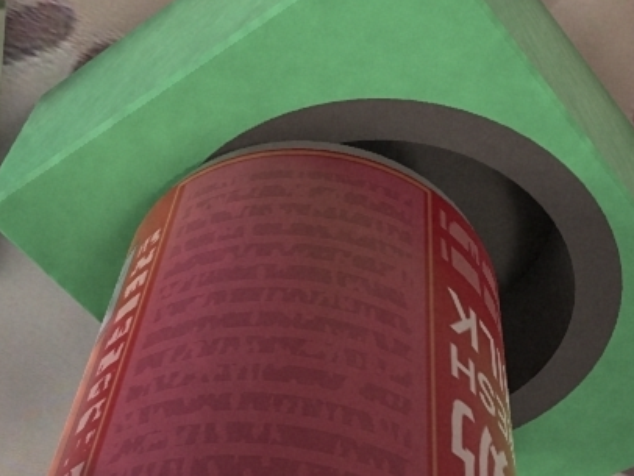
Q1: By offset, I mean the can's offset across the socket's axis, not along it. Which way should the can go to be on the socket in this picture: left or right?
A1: right
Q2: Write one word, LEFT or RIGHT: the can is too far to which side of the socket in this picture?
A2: LEFT
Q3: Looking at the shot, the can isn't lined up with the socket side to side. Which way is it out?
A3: Left
